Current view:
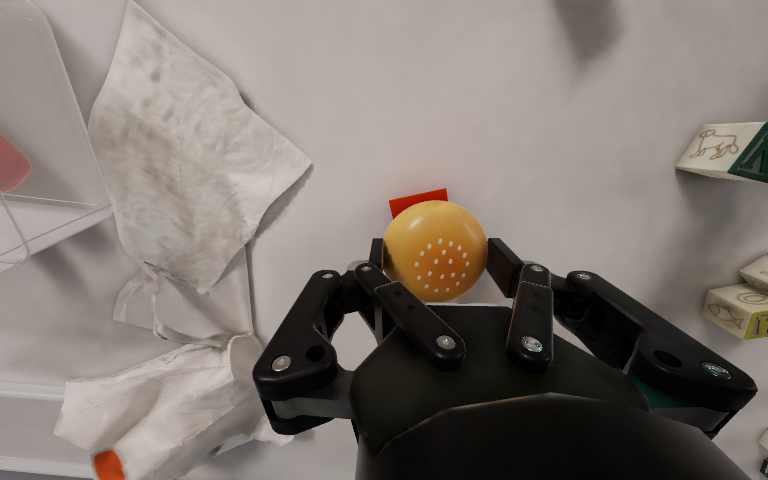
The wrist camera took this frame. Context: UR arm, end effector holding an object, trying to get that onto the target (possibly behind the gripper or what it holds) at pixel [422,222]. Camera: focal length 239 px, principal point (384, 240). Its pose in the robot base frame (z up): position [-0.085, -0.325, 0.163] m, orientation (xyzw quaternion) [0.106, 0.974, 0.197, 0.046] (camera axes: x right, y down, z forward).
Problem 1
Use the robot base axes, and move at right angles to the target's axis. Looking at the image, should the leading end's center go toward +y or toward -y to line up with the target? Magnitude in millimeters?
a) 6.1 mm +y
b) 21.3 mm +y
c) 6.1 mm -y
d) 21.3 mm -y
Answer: d

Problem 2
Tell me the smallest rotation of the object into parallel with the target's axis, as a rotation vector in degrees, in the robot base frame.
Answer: [-8, 4, 0]

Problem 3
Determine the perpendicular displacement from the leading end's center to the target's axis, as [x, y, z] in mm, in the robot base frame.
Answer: [3.5, -21.3, 0.0]

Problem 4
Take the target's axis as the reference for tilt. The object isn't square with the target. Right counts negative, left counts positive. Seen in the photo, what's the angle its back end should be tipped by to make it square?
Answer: 4°

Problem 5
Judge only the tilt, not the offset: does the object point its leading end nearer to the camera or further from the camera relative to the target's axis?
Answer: further

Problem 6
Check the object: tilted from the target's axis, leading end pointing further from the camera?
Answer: yes

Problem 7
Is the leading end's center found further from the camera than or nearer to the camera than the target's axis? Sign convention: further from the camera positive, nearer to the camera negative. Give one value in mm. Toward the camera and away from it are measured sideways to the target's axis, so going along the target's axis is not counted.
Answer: +21.6

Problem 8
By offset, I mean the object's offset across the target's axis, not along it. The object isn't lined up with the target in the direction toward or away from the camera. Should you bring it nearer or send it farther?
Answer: Nearer

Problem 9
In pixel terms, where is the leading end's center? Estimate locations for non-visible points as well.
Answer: (433, 253)

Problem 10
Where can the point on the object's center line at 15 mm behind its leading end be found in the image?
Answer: (437, 260)

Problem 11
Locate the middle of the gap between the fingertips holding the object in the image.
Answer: (432, 246)

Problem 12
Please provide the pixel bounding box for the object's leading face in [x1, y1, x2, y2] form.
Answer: [380, 200, 486, 300]

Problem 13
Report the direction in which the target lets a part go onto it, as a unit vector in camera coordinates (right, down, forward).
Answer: [0.05, -0.39, 0.92]

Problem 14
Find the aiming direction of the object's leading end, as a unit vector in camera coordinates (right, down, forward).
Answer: [0.02, -0.26, 0.97]

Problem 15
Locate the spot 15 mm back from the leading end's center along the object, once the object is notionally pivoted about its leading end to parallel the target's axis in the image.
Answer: (436, 263)

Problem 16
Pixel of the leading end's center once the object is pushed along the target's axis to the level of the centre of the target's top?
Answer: (431, 248)
